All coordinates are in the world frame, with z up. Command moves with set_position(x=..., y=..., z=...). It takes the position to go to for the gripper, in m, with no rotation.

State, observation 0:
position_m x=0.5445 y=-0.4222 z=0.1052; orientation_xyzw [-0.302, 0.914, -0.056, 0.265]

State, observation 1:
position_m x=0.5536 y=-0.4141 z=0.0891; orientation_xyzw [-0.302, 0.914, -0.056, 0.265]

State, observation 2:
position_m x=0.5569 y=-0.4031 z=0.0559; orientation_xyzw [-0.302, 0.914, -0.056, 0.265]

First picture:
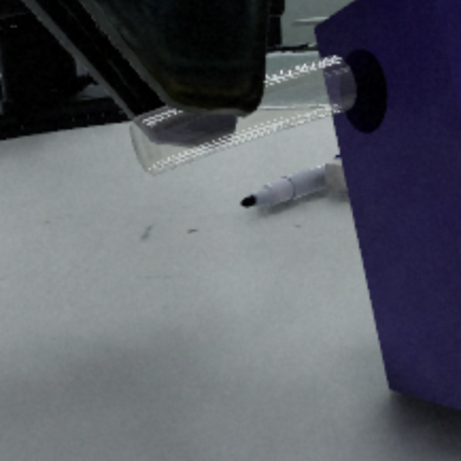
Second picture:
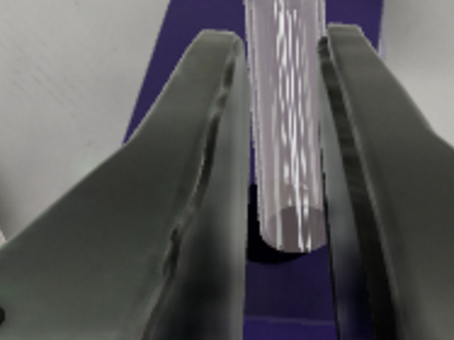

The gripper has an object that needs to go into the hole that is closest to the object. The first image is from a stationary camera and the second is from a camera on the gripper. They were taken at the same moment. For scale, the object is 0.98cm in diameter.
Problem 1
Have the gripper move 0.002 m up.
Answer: set_position(x=0.5569, y=-0.4031, z=0.0579)
